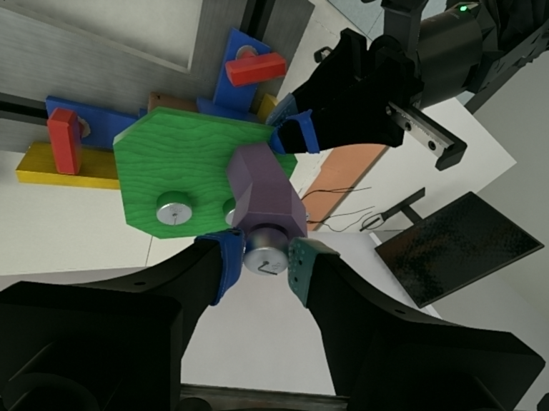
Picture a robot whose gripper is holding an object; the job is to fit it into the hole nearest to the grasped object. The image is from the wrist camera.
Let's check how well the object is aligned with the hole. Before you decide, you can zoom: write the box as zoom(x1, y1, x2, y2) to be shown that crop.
zoom(230, 190, 330, 290)
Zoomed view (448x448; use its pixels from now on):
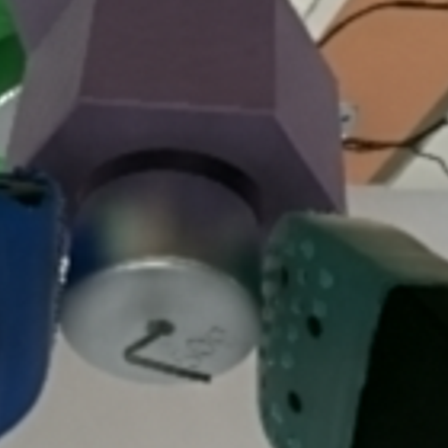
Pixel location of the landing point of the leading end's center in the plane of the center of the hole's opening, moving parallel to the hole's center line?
(168, 206)
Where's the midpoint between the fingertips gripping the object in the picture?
(165, 244)
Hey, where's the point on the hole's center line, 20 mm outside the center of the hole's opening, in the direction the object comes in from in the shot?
(161, 344)
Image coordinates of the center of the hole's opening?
(172, 207)
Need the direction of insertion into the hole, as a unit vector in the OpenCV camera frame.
[0.05, -0.72, 0.69]
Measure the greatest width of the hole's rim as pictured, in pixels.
189 px
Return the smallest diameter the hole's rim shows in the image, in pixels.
110 px
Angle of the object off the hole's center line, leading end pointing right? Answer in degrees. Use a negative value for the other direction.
-1
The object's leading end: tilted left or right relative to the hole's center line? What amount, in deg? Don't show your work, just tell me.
Left, 1°
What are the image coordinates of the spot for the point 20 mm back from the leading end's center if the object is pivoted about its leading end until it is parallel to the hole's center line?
(154, 379)
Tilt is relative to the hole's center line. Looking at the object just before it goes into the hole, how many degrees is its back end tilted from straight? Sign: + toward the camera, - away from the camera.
+8°
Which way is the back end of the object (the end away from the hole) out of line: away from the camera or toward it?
Toward it
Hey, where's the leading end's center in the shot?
(166, 235)
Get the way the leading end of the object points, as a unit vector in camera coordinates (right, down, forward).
[0.03, -0.62, 0.78]
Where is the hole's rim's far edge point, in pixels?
(167, 259)
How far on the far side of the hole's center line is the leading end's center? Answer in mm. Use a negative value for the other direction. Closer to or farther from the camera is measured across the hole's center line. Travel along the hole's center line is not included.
0
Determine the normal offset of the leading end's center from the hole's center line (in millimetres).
1 mm
